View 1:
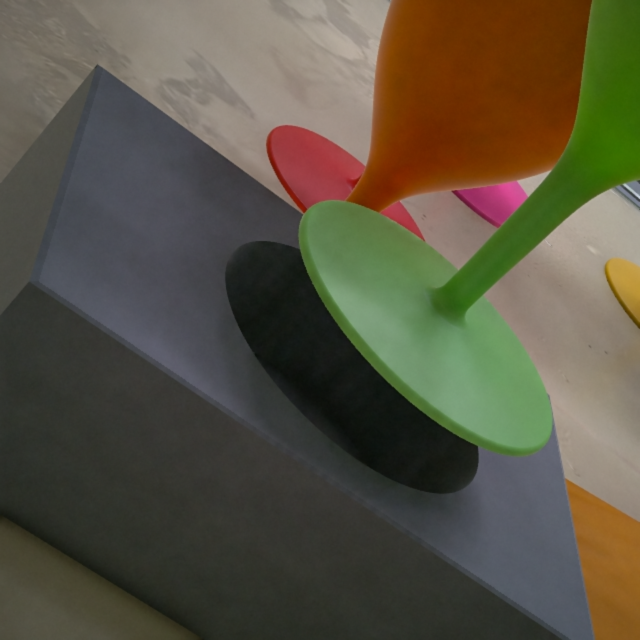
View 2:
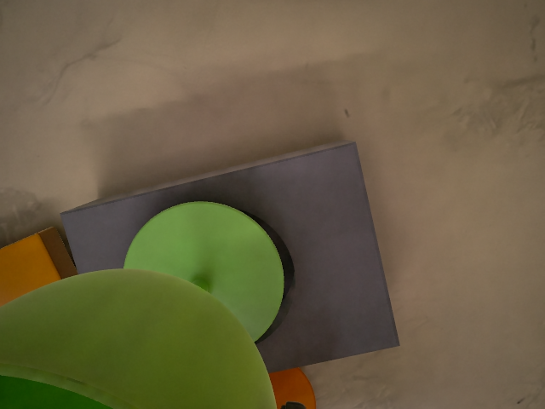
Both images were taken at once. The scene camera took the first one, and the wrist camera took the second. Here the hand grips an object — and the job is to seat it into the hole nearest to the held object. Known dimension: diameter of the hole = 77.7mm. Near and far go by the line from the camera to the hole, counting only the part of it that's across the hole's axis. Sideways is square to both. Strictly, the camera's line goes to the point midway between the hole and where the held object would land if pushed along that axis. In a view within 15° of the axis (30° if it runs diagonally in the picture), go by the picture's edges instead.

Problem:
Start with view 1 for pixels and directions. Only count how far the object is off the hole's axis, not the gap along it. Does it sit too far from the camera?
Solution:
No.
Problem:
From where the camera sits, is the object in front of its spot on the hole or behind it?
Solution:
in front
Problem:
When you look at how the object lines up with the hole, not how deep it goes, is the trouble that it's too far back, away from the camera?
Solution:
No
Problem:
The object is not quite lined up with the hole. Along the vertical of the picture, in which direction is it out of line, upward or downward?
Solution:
Downward
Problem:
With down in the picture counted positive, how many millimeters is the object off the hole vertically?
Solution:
6 mm
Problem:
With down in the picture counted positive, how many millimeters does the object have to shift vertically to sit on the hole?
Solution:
-6 mm
